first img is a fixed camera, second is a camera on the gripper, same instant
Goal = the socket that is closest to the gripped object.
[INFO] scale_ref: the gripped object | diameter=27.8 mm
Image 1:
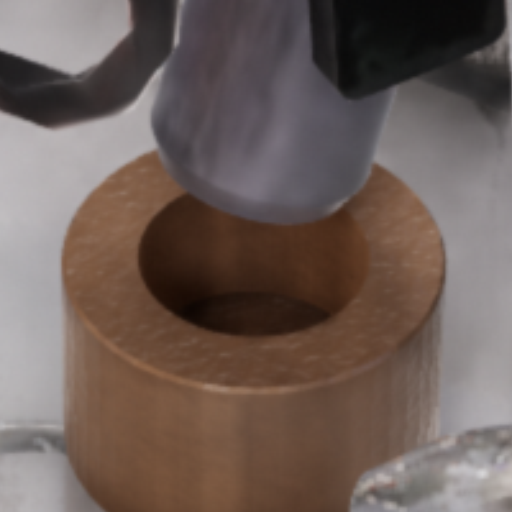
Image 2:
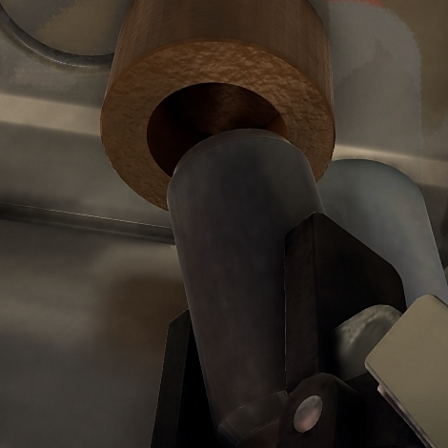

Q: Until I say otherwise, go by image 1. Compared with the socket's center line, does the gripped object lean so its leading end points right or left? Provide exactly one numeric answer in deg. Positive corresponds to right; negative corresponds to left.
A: -14
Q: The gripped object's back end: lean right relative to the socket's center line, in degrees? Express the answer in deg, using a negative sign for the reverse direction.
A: 14
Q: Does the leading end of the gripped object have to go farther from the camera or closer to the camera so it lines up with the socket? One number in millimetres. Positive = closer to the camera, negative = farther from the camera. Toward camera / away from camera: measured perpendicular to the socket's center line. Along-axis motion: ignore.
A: 4
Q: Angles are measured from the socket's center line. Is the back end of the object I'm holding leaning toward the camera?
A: No.
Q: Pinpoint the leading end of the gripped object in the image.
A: (251,168)
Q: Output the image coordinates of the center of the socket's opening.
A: (253,256)
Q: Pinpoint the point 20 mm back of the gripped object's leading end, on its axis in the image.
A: (294,32)
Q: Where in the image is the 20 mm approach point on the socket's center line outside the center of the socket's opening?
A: (255,135)
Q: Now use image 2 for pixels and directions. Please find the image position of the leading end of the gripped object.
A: (234,170)
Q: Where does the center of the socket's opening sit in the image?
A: (217,141)
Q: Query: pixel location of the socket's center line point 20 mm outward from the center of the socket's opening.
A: (211,210)
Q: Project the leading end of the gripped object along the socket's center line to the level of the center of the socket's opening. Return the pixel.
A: (237,134)
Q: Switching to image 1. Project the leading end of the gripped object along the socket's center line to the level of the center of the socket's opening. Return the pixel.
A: (250,232)
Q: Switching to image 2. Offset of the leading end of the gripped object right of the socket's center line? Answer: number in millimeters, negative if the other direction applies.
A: 4
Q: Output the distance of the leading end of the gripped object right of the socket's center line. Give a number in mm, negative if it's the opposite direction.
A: 4
